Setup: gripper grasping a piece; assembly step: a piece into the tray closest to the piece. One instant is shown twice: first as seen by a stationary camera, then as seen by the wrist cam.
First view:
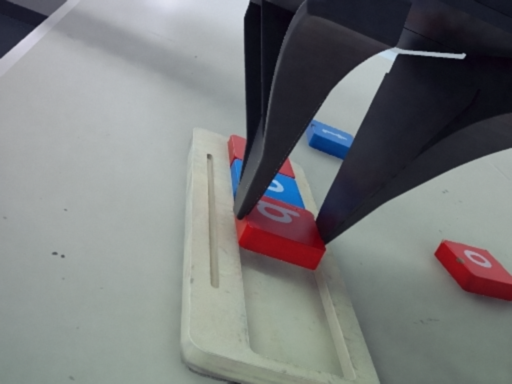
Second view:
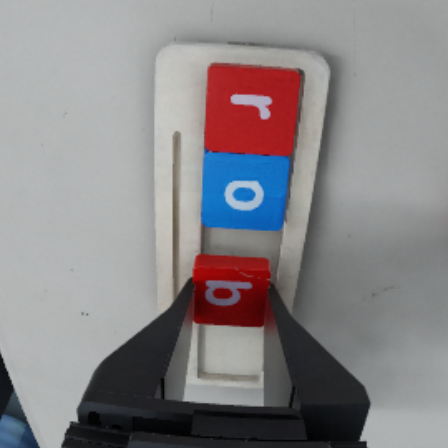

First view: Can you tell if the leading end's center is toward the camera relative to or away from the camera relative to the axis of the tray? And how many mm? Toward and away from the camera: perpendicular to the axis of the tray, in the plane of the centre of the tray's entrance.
Away, 14.9 mm
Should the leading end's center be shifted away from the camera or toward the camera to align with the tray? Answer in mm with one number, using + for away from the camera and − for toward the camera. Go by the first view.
-14.9
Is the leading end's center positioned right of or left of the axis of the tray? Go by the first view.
Left
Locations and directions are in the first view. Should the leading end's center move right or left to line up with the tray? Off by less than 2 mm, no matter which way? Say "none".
Right
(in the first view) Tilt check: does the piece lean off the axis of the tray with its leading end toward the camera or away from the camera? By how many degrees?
Toward, 1°
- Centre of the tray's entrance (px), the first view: [283, 268]
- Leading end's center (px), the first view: [273, 238]
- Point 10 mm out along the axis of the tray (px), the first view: [294, 246]
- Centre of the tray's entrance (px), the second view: [235, 311]
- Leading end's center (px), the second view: [230, 285]
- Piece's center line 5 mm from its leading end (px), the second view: [230, 292]
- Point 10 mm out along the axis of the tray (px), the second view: [234, 326]
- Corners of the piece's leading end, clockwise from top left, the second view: [194, 253], [270, 257], [263, 314], [194, 310]
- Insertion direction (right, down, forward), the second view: [0.02, -0.43, 0.90]
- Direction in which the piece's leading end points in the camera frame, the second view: [0.01, -0.43, 0.91]
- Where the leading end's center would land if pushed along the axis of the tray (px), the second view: [231, 282]
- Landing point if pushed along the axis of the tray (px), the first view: [270, 242]
